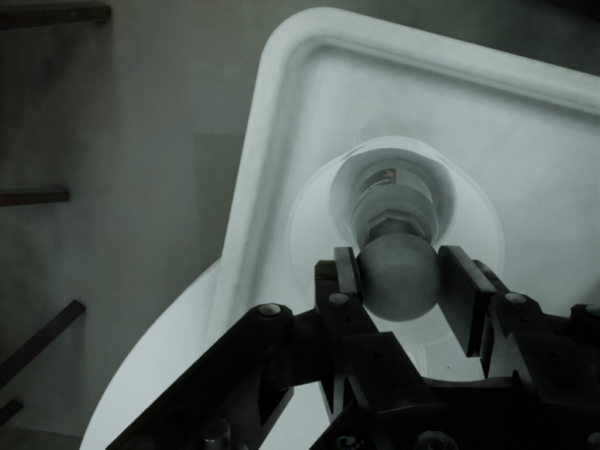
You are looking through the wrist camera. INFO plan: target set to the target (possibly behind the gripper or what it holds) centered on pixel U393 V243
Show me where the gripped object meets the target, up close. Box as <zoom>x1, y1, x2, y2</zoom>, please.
<zoom>350, 170, 530, 350</zoom>
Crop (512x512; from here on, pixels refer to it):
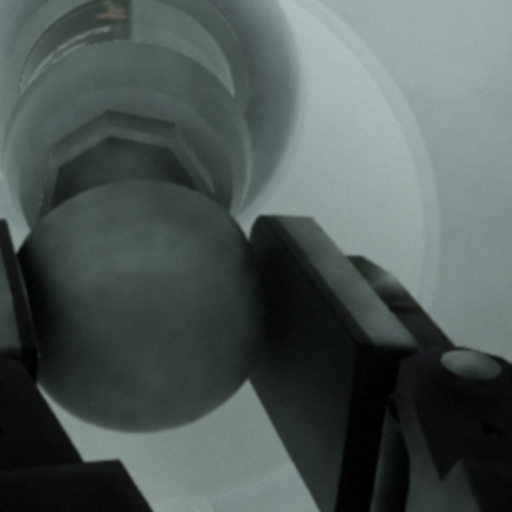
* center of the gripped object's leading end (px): [131, 292]
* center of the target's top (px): [124, 209]
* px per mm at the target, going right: 7.2
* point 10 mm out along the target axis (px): [123, 235]
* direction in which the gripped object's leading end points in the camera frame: [0.01, -0.42, 0.91]
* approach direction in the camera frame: [0.19, -0.30, 0.93]
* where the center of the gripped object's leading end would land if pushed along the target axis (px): [130, 221]
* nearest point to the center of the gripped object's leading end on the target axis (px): [123, 279]
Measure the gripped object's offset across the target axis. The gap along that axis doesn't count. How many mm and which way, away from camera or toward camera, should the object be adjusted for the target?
1.7 mm toward the camera.
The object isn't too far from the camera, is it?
Yes, it is.
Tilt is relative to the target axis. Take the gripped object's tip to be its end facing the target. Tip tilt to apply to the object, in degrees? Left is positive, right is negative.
-10°
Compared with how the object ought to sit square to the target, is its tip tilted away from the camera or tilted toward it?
Toward it
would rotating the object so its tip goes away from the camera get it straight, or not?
yes
